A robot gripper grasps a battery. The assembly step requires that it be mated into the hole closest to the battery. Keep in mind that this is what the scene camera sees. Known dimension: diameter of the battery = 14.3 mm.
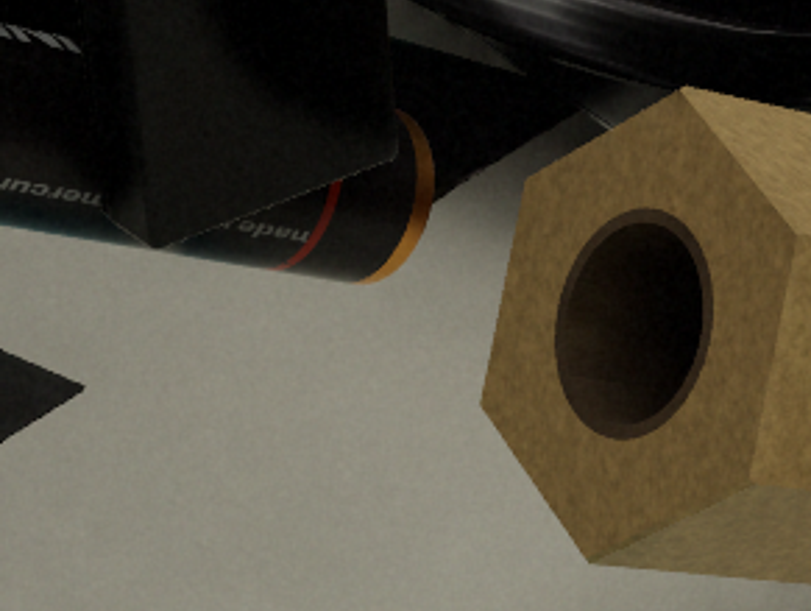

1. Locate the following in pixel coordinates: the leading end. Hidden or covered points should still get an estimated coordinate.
[382, 197]
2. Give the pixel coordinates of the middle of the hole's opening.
[632, 323]
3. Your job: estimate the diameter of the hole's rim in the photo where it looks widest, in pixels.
205 px
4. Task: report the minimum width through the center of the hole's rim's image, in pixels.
136 px
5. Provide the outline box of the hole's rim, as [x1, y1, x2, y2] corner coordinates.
[564, 222, 703, 424]
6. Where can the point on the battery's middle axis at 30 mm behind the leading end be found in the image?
[59, 135]
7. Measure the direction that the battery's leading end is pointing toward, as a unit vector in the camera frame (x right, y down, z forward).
[0.68, 0.19, 0.71]
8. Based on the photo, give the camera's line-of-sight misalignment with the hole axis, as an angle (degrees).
48°
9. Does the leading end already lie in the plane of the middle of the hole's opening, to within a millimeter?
No
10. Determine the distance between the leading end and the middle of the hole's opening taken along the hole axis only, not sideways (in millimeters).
30.1 mm
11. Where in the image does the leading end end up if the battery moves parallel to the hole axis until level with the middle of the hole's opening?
[661, 247]
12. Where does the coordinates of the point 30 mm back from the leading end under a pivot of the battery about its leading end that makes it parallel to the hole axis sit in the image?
[59, 139]
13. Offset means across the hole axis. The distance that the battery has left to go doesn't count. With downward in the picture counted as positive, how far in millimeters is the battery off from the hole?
-6.7 mm
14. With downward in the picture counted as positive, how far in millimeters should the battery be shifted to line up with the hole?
+6.7 mm
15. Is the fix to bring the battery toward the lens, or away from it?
Away from the lens, 2.0 mm.
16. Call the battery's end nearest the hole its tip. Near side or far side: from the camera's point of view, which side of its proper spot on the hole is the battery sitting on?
Near side
